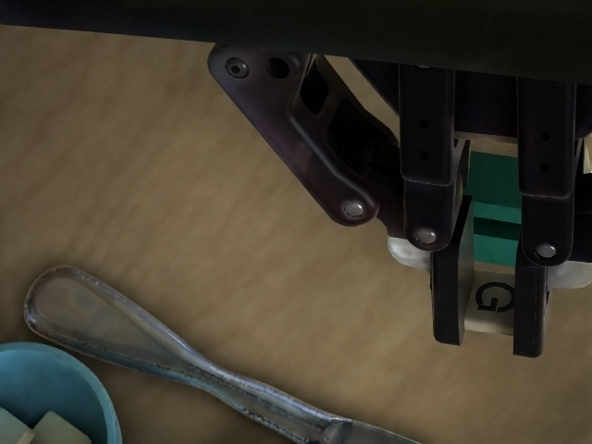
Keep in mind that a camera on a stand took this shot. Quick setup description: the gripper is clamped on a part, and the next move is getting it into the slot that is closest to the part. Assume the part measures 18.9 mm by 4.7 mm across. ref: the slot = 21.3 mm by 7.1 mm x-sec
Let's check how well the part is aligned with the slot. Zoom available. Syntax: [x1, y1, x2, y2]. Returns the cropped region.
[382, 110, 592, 320]
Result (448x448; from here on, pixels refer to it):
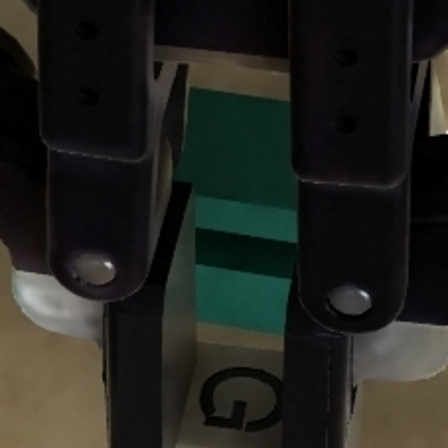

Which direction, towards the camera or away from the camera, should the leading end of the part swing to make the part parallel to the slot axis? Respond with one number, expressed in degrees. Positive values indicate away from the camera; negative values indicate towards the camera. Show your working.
If it were straight, the part would be seen about 45° from end-on
It's seen about 51° from end-on
Its tail end leans 51 - 45 = 6° away from the camera, so its leading end points towards the camera
Final answer: 6

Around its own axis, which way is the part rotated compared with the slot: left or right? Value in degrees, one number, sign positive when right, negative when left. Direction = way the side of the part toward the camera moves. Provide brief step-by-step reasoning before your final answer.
Across its leading end, its midline runs from (184, 346) to (326, 363)
Matched to the slot, that would run from (184, 343) to (325, 366)
So it's rolled about 4° left
Final answer: -4

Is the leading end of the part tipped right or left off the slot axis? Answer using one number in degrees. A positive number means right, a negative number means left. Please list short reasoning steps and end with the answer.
Leading end at (254, 354)
10 mm back along its center line: (243, 413)
If it were straight, that would be at (243, 408)
The difference has a component of 1.3 px right
At about 7.81 px/mm, that's 1.3 / 7.81 = 0.2 mm
Its tail end leans asin(0.2 / 10) = 1° that way, so its leading end points left
Final answer: -1

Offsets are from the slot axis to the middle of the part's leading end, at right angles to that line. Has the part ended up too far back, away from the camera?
No

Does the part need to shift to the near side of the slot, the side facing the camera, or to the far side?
far

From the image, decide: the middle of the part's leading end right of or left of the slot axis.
Right

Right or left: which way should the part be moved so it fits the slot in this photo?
left

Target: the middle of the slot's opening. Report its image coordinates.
(258, 255)

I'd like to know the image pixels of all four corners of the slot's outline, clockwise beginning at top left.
(185, 225), (336, 249), (330, 286), (181, 261)

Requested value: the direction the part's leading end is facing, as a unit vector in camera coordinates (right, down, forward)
[0.25, -0.74, 0.63]

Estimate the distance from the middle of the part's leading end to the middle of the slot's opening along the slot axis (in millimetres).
26.3

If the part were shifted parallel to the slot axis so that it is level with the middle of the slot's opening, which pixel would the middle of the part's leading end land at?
(282, 224)
